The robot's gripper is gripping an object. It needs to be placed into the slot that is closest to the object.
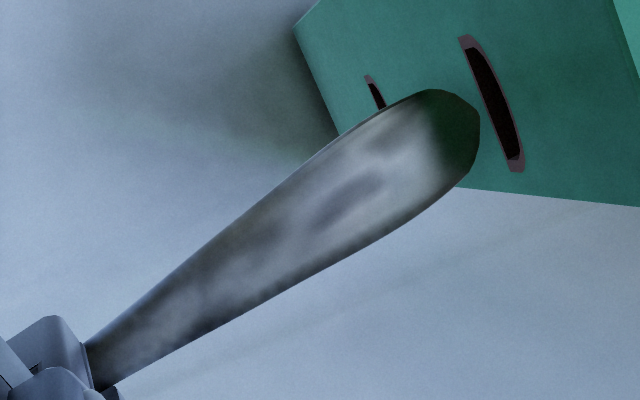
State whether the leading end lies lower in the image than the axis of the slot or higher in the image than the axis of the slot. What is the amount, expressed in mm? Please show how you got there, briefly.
Leading end at [475, 113], slot at [496, 104]
Gap along the axis ≈ 5.1 mm
Pushed straight in, it lands at [496, 102]
Its miss has a component of 1.5 px toward the top of the picture
Scale that way ≈ 4.92 px/mm
Offset = 1.5 / 4.92 = 0.3 mm
=> 0.3 mm higher
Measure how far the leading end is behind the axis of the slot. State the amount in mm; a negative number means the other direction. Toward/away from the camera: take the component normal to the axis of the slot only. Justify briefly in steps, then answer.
Leading end at [475, 113], slot at [496, 104]
Gap along the axis ≈ 5.1 mm
Pushed straight in, it lands at [496, 102]
Its miss has a component of 1.1 px toward the viewer
Scale that way ≈ 2.62 px/mm
Offset = 1.1 / 2.62 = 0.4 mm
=> -0.4
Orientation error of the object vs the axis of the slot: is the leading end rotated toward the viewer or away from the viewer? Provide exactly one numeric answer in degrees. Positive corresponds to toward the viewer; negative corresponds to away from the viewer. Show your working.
If it were straight, the object would be seen about 62° from end-on
It's seen about 55° from end-on
Its back end leans 62 - 55 = 7° toward the viewer, so its leading end points away from the viewer
=> -7
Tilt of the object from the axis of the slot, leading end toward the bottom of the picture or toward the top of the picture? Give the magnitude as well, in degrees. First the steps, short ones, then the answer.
Leading end at [475, 113]
50 mm back along its center line: [271, 248]
If it were straight, that would be at [252, 225]
The difference has a component of 28.1 px toward the bottom of the picture
At about 5.56 px/mm, that's 28.1 / 5.56 = 5.1 mm
Its back end leans asin(5.1 / 50) = 6° that way, so its leading end points toward the top of the picture
=> 6° up
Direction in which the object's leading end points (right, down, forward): [0.80, -0.52, 0.30]
